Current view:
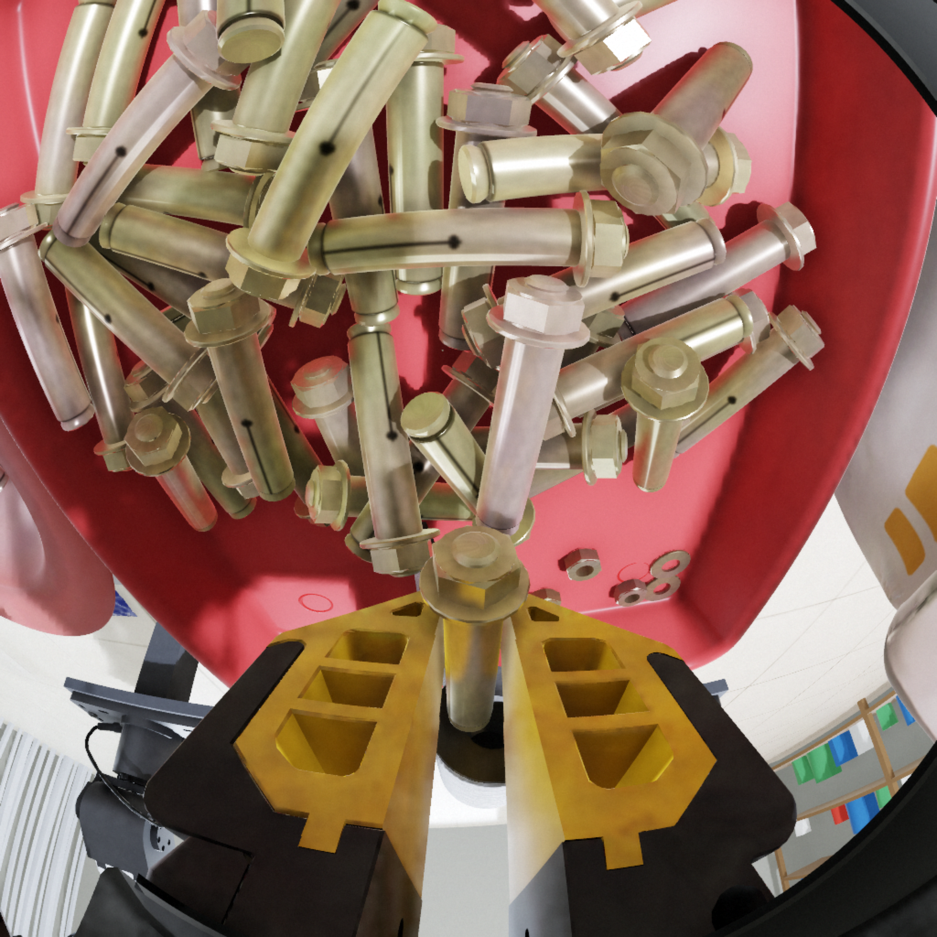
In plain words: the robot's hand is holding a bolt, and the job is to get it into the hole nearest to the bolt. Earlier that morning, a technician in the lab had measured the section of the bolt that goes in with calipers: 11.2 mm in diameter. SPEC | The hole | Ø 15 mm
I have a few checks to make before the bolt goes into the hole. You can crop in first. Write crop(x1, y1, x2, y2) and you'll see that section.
crop(360, 600, 560, 800)
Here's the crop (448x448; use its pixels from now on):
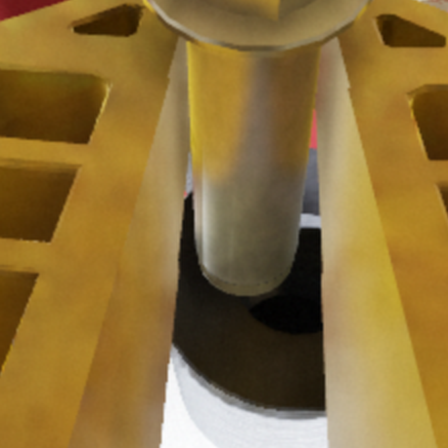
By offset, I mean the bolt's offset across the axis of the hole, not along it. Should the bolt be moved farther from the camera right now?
No
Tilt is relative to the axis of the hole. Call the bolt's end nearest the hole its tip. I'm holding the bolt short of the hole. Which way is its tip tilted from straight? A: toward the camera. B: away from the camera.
A
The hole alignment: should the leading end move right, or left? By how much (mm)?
6.3 mm right
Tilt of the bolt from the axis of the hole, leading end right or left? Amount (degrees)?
0 deg
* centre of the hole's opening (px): [299, 272]
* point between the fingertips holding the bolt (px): [253, 17]
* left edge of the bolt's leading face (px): [198, 252]
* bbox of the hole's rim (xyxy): [233, 213, 366, 334]
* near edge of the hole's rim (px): [295, 334]
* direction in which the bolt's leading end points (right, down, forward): [-0.01, 0.84, 0.55]
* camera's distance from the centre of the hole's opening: 12.4 cm
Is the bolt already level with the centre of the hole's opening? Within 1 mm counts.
yes
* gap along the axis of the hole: 0.7 mm
